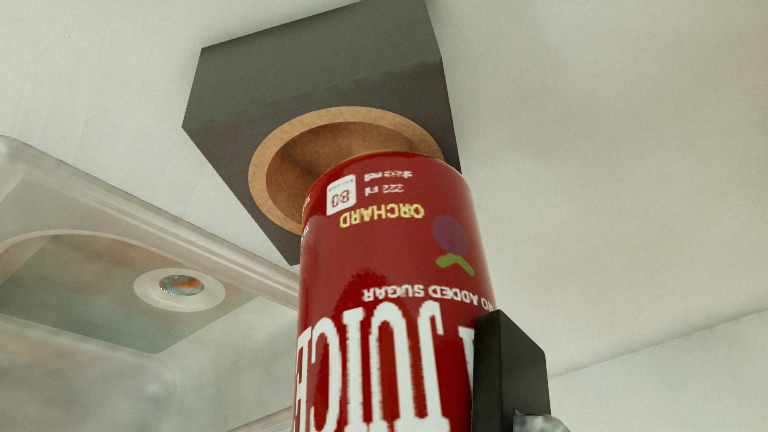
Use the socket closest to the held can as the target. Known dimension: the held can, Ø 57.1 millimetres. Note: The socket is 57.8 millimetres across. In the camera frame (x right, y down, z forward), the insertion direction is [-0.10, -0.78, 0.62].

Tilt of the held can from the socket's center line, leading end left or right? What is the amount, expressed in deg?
2.2 deg right
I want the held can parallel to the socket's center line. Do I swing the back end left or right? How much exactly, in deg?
2.2 deg right
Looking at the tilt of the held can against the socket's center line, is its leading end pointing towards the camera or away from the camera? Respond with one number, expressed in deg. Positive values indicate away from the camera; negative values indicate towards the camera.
-2.6
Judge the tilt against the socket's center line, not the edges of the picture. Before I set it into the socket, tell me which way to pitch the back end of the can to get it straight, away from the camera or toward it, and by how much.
Toward the camera by 2.6°
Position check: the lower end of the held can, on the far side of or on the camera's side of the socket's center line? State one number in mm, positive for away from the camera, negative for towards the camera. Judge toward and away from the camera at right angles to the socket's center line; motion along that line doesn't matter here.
-1
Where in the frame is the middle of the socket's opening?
x=349, y=184
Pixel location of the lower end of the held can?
x=387, y=196
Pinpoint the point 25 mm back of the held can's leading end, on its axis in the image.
x=392, y=259
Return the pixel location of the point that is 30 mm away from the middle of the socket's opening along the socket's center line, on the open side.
x=353, y=254
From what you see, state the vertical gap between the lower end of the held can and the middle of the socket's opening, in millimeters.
8
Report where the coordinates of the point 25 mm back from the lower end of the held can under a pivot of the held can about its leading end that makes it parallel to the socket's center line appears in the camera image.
x=395, y=257
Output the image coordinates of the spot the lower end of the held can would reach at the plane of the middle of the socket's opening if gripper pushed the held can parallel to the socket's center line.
x=384, y=179
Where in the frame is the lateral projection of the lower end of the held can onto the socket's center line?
x=350, y=201
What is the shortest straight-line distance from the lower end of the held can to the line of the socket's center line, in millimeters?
13
